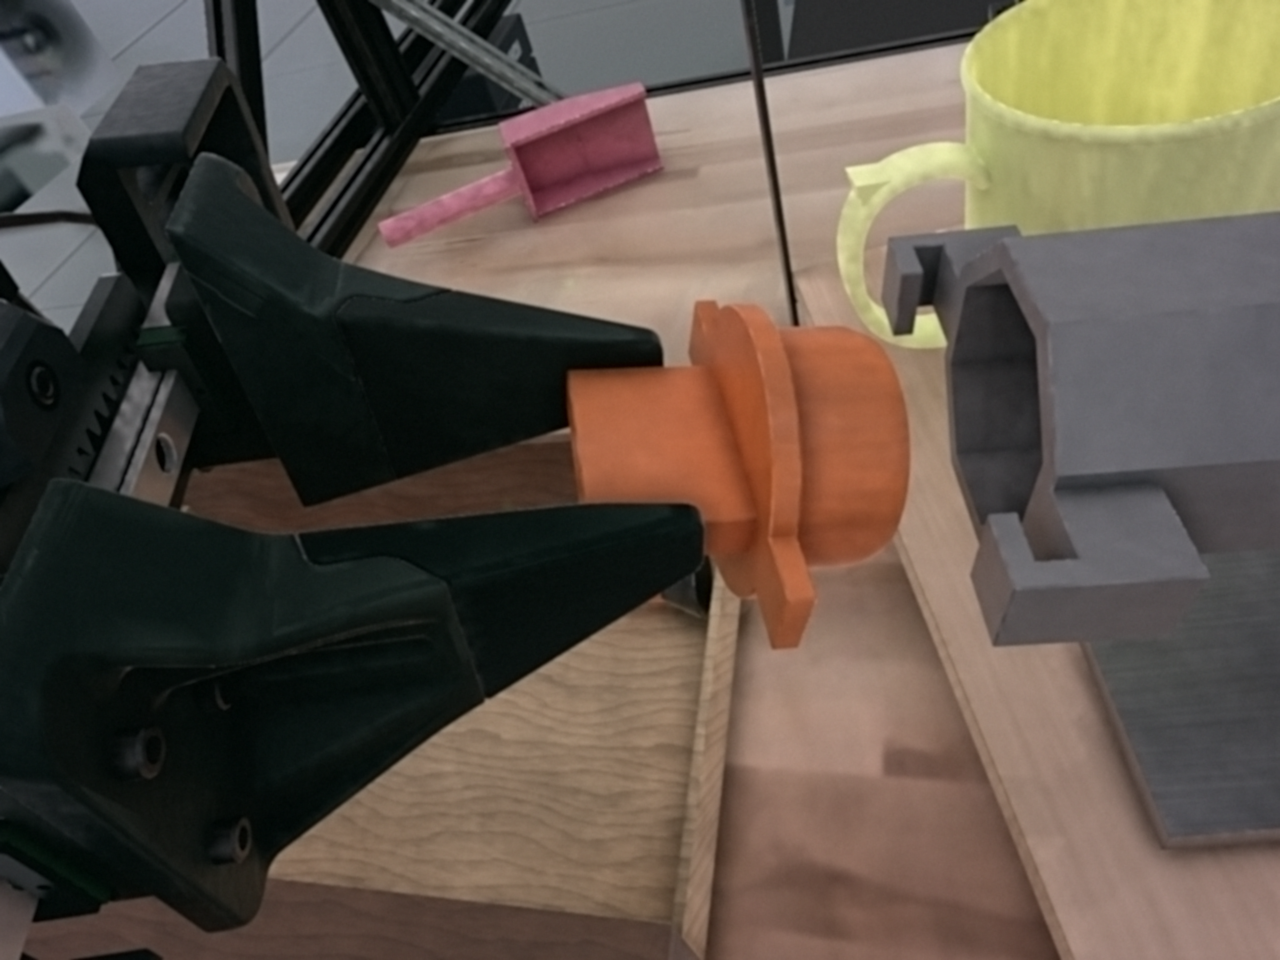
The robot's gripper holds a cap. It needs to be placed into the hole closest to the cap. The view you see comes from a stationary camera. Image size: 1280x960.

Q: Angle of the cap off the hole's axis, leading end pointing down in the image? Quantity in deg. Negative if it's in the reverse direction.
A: 2

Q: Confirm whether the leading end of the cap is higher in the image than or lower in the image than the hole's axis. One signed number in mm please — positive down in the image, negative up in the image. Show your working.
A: Leading end at [860, 445], hole at [990, 406]
Gap along the axis ≈ 20.3 mm
Pushed straight in, it lands at [989, 435]
Its miss has a component of 29.2 px down in the image
Scale that way ≈ 6.3 px/mm
Offset = 29.2 / 6.3 = 4.6 mm
So: 4.6

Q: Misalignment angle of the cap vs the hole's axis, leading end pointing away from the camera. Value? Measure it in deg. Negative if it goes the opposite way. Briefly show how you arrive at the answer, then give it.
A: If it were straight, the cap would be seen about 80° from end-on
It's seen about 67° from end-on
Its tail end leans 80 - 67 = 13° closer to the camera, so its leading end points farther from the camera
So: 13

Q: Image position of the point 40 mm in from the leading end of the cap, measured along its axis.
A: [615, 458]

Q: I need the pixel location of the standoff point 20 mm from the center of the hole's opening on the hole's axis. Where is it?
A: [861, 416]

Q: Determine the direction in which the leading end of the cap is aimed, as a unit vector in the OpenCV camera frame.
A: [0.99, -0.06, 0.14]

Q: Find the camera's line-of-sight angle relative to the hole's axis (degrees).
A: 72 degrees

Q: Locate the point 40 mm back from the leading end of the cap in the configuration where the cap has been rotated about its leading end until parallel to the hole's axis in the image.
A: [615, 464]

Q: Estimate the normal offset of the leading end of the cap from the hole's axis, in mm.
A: 4.8 mm
